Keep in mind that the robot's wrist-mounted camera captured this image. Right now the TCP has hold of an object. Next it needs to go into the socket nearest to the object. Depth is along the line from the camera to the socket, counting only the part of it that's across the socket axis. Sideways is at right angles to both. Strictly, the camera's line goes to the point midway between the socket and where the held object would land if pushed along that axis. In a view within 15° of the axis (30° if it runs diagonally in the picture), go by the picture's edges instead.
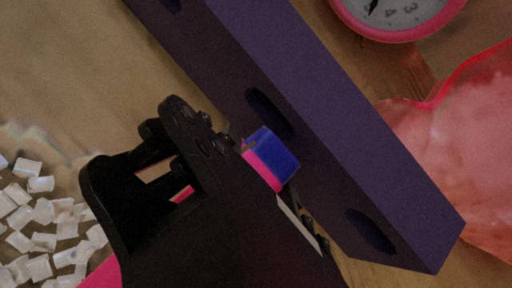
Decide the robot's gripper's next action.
Swing the object's tail end 14° closer to the camera, pivoting on its leading end. Shift the object 12.8 mm left. Then push it straight in.
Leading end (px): [281, 146]
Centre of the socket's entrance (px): [269, 115]
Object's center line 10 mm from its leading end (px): [264, 162]
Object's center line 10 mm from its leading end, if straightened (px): [266, 162]
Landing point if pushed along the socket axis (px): [290, 136]
